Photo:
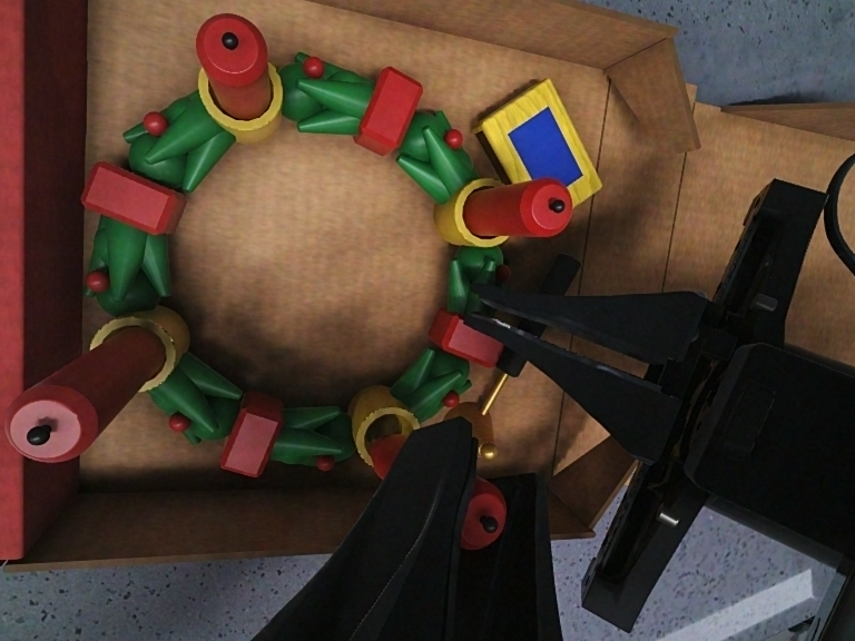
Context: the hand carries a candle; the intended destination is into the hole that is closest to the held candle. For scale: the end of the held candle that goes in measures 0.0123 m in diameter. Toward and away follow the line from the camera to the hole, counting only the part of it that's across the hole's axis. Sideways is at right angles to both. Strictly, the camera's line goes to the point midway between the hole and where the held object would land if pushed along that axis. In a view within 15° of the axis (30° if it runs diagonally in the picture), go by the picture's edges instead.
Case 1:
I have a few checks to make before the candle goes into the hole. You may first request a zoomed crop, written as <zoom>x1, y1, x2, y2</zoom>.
<zoom>310, 380, 440, 510</zoom>
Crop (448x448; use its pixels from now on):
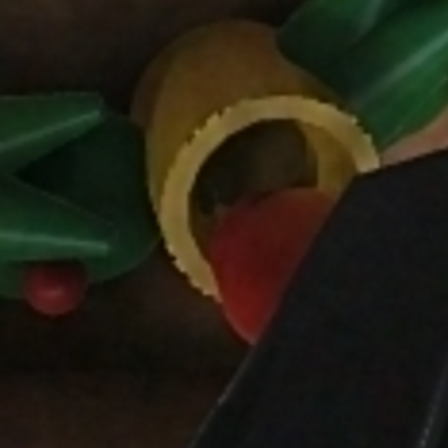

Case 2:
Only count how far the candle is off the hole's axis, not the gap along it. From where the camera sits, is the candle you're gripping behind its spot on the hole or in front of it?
Behind

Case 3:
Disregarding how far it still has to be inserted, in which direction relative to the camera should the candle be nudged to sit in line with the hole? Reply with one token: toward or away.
toward

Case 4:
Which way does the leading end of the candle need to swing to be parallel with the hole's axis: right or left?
right

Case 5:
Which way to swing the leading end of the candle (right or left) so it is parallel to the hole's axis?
right

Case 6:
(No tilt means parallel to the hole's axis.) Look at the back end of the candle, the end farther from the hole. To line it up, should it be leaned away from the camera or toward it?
Away

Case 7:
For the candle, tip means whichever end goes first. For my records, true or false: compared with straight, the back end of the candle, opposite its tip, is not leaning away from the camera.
True

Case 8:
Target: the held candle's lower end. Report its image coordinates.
(262, 246)

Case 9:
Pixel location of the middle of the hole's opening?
(276, 203)

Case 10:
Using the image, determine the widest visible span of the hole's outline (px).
180 px

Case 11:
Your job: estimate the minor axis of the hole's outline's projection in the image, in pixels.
161 px

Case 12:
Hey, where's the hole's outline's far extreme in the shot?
(312, 275)

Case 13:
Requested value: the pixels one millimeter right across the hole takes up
9.7

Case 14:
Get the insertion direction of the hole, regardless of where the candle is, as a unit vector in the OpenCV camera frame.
[-0.27, -0.16, 0.95]

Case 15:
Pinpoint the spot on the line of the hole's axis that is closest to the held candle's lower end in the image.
(283, 216)
